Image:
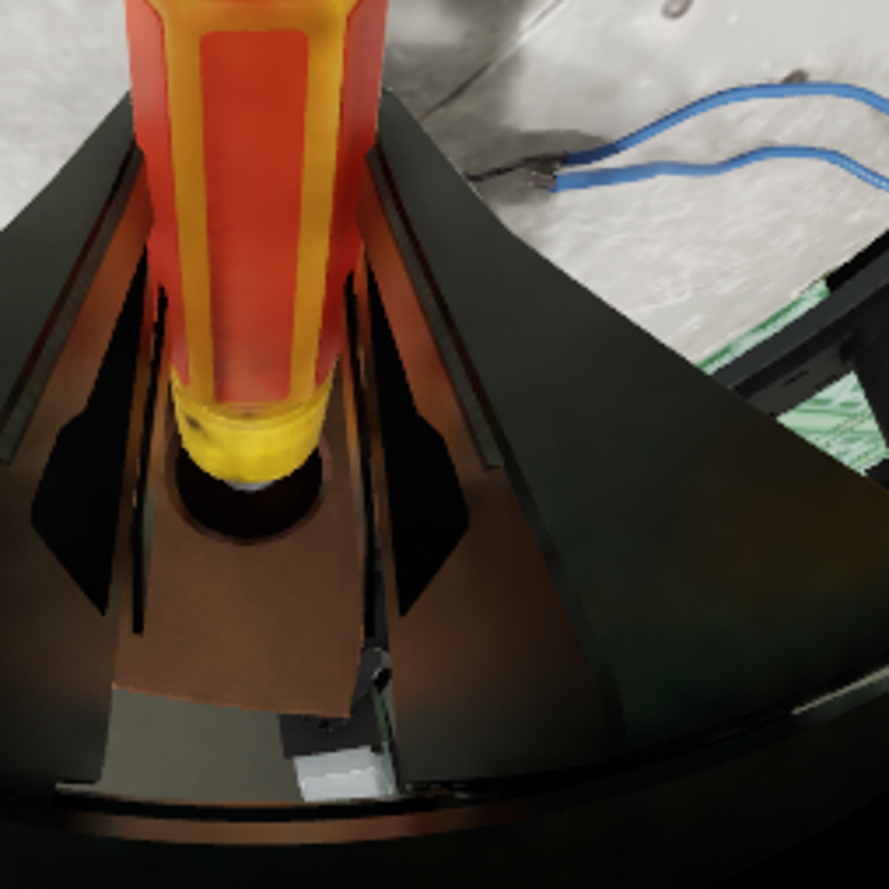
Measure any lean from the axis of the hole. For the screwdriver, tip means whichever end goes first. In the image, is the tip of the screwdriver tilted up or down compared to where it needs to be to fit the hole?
down
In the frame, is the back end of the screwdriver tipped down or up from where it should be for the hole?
up
